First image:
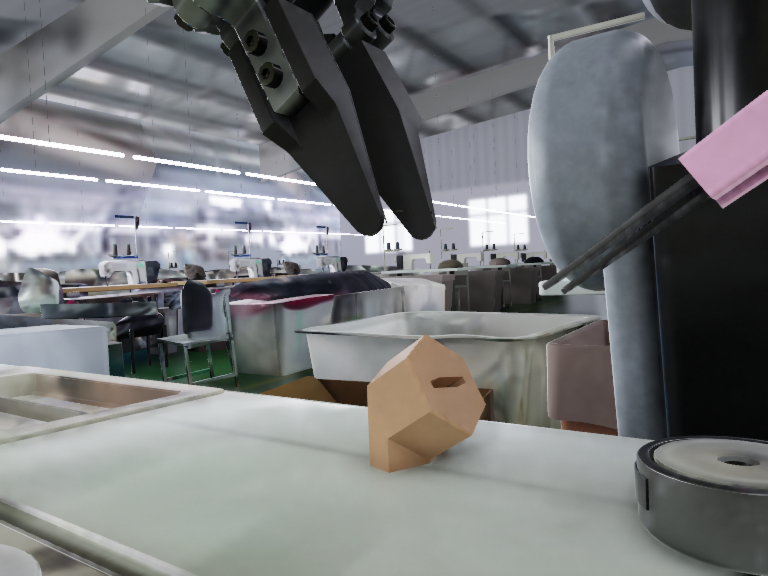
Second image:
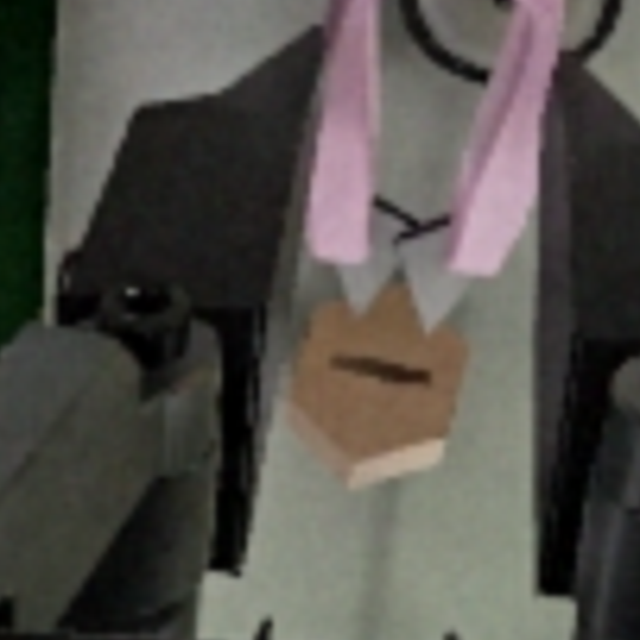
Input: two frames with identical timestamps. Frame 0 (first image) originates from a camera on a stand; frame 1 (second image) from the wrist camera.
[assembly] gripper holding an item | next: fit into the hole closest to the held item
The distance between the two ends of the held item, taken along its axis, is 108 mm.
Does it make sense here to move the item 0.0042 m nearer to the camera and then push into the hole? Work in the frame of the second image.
Not yet. That move goes the wrong way. Shift the item 0.0042 m further from the camera. Then slide it straight in.
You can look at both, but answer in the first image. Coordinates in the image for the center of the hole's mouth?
(448, 382)
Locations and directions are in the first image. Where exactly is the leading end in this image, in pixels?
(552, 290)
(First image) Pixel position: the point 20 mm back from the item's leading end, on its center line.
(633, 232)
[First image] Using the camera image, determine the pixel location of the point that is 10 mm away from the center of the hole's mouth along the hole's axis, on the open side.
(479, 361)
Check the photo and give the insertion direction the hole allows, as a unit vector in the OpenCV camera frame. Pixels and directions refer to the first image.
[-0.66, 0.55, 0.50]
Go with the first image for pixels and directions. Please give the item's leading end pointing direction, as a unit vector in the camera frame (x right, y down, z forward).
[-0.67, 0.57, 0.48]
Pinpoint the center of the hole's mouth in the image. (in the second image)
(380, 369)
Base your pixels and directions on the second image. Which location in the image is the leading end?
(393, 321)
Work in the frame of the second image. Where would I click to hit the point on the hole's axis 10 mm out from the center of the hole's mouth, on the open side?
(386, 348)
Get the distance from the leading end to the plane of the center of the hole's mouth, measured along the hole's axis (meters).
0.0337
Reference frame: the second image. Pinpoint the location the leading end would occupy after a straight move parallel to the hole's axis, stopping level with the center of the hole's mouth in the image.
(374, 398)
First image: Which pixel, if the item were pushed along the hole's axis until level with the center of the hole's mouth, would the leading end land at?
(440, 366)
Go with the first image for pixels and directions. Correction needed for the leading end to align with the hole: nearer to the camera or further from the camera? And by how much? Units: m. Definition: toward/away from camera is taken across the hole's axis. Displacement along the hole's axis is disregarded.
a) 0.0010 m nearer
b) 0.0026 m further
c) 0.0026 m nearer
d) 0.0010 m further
a
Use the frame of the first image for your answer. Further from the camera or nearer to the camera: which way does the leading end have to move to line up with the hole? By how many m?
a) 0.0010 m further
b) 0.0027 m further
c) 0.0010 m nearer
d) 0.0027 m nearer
c
